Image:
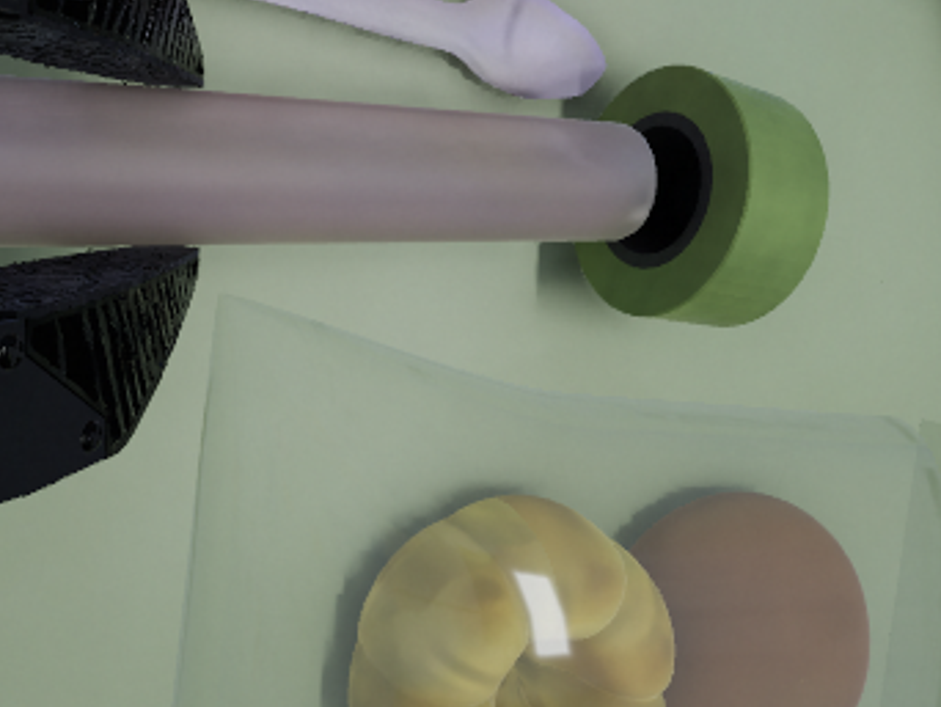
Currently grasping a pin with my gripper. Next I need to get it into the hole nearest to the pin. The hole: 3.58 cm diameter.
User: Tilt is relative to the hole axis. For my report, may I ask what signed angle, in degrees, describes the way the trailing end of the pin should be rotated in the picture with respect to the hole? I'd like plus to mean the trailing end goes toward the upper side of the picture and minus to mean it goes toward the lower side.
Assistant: +9°
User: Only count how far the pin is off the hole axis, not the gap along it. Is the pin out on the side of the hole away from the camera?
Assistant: No
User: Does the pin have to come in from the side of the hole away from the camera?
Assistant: No
